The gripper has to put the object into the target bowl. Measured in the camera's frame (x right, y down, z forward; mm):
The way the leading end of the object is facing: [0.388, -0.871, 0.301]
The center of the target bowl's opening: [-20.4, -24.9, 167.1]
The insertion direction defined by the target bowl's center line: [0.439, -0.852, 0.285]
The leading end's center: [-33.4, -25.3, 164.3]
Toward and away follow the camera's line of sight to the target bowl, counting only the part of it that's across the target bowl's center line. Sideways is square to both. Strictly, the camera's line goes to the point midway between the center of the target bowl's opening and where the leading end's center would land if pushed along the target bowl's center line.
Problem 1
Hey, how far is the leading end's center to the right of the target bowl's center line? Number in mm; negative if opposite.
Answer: -12

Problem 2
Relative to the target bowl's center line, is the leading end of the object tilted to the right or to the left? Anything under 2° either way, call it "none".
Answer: left

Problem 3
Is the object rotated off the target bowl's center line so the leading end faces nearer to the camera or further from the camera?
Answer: further
